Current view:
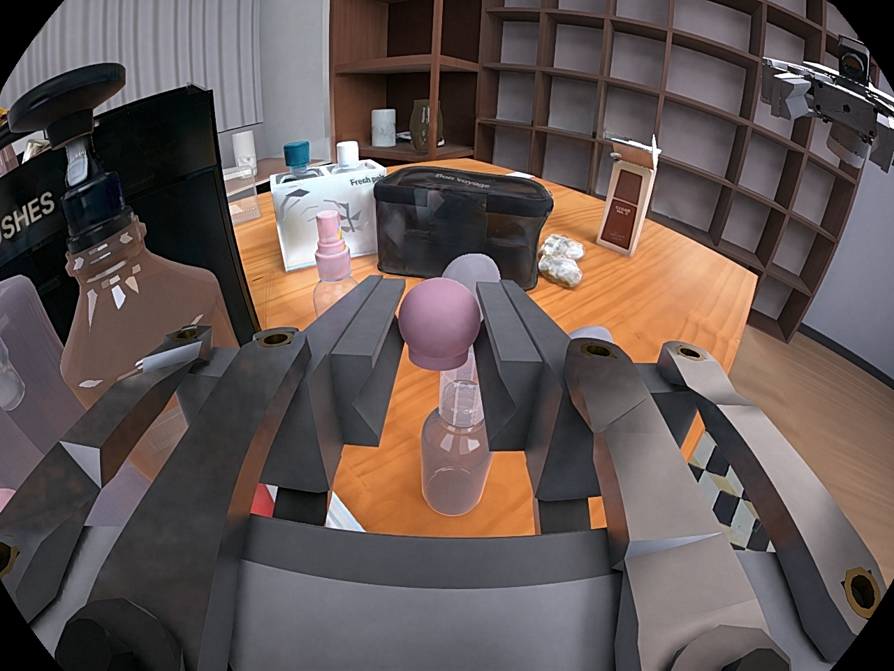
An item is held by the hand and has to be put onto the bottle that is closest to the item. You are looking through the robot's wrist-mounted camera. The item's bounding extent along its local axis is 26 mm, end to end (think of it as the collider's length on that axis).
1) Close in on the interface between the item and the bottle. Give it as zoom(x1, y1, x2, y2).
zoom(340, 230, 540, 430)
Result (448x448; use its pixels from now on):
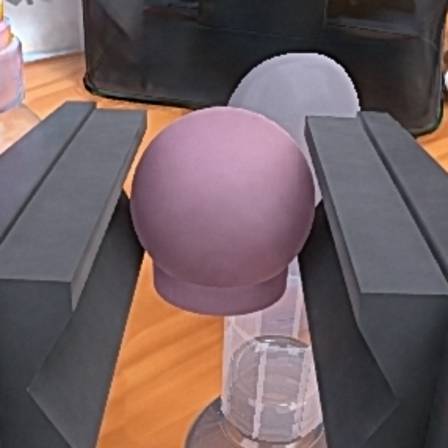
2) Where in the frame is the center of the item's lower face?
(219, 282)
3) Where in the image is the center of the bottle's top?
(284, 310)
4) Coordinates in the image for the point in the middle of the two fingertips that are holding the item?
(223, 184)
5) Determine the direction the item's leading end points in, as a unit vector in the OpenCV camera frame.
[-0.04, 0.90, 0.43]
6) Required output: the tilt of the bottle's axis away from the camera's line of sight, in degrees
46.2°
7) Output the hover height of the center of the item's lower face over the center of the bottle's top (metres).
0.0053 m
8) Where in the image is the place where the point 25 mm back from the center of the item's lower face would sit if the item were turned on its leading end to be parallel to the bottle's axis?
(225, 133)
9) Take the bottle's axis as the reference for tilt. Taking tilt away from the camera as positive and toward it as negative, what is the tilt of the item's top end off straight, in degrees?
+13.1°
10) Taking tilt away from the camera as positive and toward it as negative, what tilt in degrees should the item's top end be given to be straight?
-13.1°
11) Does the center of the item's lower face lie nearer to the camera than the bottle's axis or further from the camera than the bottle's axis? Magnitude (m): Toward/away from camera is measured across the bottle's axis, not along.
nearer, 0.0007 m
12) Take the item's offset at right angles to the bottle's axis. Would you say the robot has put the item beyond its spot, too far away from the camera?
No
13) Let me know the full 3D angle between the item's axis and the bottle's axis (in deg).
13.2°
